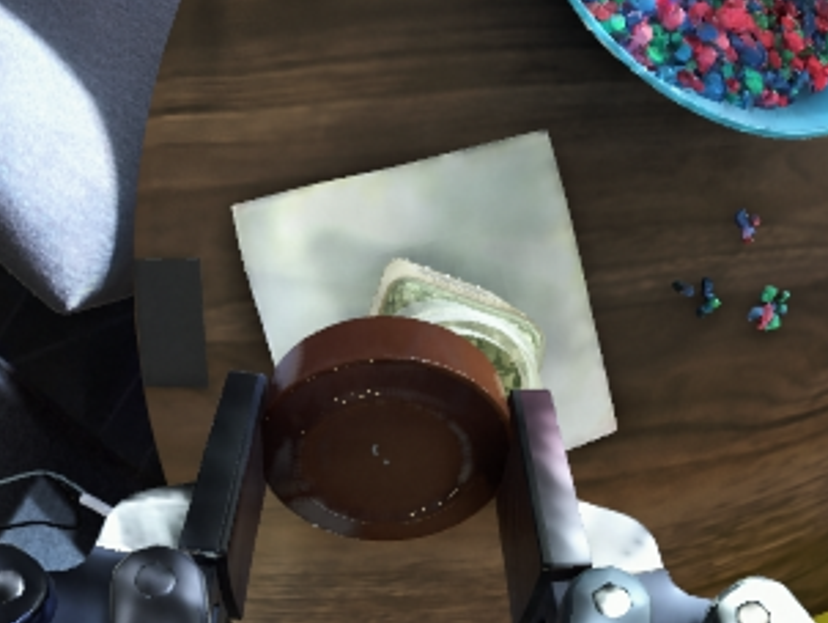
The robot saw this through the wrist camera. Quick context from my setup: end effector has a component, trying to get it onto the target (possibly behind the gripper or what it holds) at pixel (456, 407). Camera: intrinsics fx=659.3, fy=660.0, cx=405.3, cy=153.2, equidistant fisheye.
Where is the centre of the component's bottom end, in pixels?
[385, 417]
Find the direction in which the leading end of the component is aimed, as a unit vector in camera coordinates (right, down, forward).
[-0.04, -0.30, 0.95]
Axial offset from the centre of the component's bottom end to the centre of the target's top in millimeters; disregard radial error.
15.7 mm
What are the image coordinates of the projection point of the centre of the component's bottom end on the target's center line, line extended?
[465, 430]
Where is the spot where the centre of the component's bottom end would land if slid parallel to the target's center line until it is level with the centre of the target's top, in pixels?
[384, 395]
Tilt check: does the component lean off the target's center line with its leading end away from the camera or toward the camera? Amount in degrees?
Toward, 23°
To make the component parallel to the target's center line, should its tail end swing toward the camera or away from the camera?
Toward
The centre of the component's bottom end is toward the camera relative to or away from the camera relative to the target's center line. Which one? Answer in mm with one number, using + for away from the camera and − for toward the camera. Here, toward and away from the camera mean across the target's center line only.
-6.0
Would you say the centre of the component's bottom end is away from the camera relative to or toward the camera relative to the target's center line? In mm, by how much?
Toward, 6.0 mm
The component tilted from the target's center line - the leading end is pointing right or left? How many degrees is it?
Right, 5°
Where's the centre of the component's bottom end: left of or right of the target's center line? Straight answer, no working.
Left
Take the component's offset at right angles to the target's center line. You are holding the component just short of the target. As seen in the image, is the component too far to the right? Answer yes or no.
No
